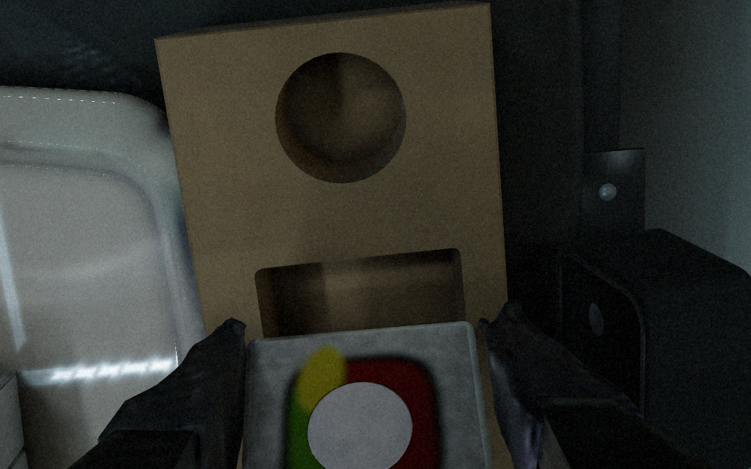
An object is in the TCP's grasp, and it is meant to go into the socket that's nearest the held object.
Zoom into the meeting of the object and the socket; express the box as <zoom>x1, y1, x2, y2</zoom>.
<zoom>150, 89, 530, 469</zoom>
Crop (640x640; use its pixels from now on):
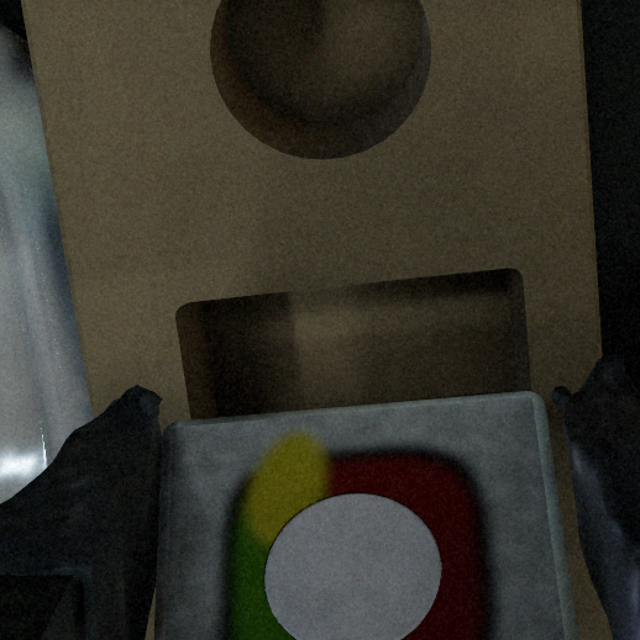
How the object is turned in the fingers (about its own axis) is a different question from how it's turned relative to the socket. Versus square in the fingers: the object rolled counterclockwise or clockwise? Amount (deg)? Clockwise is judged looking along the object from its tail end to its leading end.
Counterclockwise, 3°
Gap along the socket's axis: 21 mm
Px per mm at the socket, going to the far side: 7.9
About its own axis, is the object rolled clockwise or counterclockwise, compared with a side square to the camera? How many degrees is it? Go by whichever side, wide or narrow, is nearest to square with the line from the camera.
Counterclockwise, 4°
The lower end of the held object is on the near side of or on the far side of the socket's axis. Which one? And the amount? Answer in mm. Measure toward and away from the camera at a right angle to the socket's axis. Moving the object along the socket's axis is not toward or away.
0 mm
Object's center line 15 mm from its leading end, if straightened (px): [363, 524]
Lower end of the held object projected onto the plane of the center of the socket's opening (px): [359, 381]
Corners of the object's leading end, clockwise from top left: [160, 416], [543, 384], [543, 492], [200, 520]
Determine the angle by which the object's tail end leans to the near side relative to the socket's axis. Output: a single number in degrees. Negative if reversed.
-34
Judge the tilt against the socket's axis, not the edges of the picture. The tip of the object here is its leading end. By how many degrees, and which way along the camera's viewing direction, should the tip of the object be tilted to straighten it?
34° away from the camera
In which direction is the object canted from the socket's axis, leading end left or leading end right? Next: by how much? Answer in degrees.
Left, 1°
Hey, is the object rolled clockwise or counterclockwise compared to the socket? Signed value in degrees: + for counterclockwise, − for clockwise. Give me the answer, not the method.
0
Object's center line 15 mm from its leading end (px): [366, 590]
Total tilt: 34°
